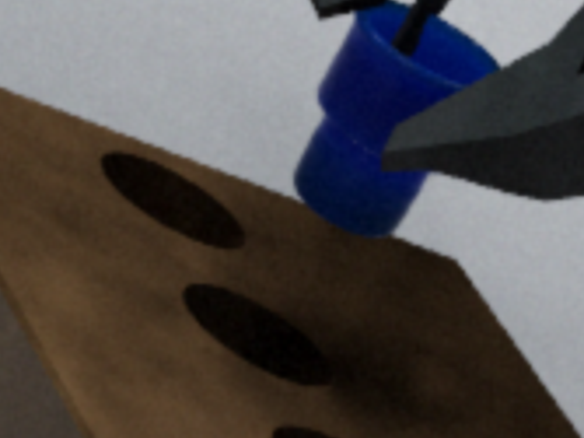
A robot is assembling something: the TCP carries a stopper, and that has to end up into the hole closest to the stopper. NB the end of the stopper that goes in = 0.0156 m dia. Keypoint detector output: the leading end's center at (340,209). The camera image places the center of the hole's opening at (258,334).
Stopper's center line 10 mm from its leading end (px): (387,126)
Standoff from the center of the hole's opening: 15.2 mm
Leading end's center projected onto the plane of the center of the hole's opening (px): (263,334)
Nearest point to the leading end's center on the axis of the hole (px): (335,209)
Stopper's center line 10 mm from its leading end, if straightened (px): (391,126)
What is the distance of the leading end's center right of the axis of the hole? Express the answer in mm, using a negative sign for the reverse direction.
+0.4
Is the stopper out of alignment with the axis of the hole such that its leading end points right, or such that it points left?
Right
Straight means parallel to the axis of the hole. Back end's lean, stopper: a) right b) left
b
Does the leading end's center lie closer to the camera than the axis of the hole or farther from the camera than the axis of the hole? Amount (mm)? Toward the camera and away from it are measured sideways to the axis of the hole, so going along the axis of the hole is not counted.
0.9 mm farther
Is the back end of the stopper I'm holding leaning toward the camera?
Yes.
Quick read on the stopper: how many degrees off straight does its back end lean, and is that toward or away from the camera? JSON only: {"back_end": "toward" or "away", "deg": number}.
{"back_end": "toward", "deg": 4}
